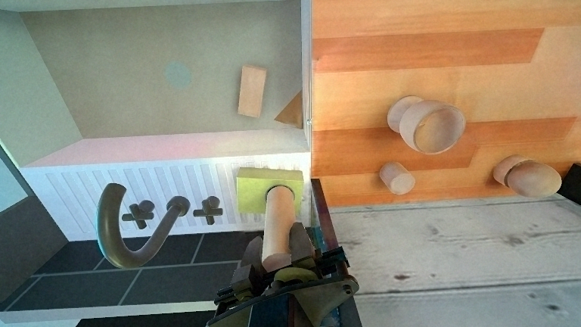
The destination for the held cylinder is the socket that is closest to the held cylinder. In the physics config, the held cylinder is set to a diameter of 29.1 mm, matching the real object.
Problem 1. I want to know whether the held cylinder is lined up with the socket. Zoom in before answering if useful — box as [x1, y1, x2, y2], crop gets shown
[210, 130, 350, 270]
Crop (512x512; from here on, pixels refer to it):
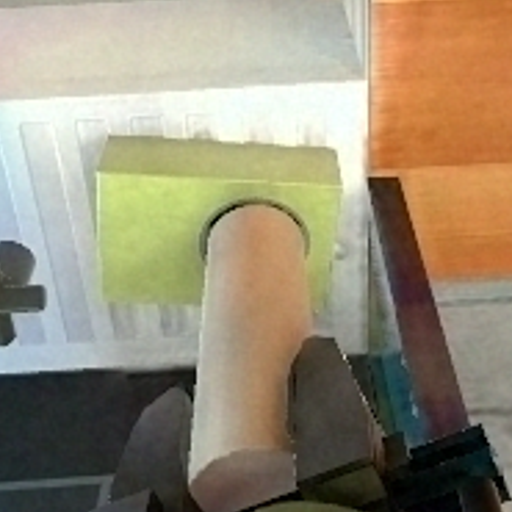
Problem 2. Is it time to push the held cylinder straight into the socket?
Not yet. Shift the held cylinder 6.6 mm farther from the camera. Then guide it straight in.
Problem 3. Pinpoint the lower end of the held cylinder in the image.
(256, 245)
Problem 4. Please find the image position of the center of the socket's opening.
(254, 244)
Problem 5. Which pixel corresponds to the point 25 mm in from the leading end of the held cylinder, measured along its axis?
(256, 298)
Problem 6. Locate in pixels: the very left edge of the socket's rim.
(203, 244)
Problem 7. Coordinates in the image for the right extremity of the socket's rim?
(305, 244)
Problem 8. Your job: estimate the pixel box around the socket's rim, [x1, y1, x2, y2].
[203, 201, 305, 285]
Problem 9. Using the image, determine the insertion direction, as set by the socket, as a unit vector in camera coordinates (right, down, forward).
[-0.04, -0.46, 0.89]
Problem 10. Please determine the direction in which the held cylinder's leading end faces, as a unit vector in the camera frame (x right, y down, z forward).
[-0.05, -0.45, 0.89]
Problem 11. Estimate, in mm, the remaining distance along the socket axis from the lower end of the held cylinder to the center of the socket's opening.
9.6 mm
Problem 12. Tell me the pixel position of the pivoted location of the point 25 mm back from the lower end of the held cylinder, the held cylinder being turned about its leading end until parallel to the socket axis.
(256, 299)
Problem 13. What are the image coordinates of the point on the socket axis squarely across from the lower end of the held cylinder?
(254, 262)
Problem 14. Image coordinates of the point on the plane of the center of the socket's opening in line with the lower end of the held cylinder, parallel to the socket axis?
(256, 227)
